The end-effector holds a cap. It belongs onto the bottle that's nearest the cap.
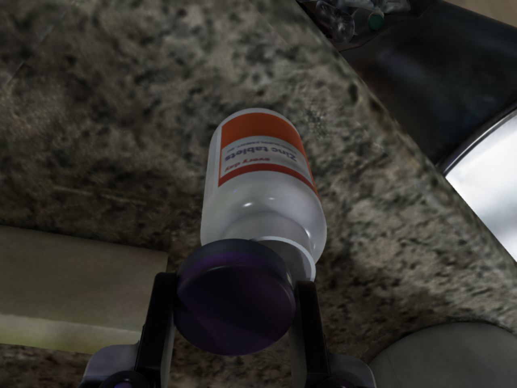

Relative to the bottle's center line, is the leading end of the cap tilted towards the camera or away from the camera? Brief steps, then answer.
Leading end at (233, 285)
10 mm back along its center line: (233, 306)
If it were straight, that would be at (233, 307)
The difference has a component of 1.0 px towards the camera
At about 2.25 px/mm, that's 1.0 / 2.25 = 0.4 mm
Its back end leans asin(0.4 / 10) = 2° that way, so its leading end points away from the camera
=> away
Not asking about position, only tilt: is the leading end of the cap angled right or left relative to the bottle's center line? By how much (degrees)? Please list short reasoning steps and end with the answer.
Leading end at (233, 285)
10 mm back along its center line: (233, 306)
If it were straight, that would be at (233, 307)
The difference has a component of 0.2 px right
At about 3.11 px/mm, that's 0.2 / 3.11 = 0.1 mm
Its back end leans asin(0.1 / 10) = 1° that way, so its leading end points left
=> left, 1 deg
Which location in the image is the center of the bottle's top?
(267, 275)
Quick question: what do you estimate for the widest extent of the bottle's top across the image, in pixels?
97 px
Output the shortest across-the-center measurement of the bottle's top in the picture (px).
73 px
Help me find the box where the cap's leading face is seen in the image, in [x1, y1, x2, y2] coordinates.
[175, 237, 291, 328]
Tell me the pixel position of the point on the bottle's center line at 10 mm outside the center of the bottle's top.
(269, 295)
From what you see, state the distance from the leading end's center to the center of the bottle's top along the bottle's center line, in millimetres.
4.7 mm
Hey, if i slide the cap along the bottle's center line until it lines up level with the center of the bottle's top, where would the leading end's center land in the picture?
(233, 276)
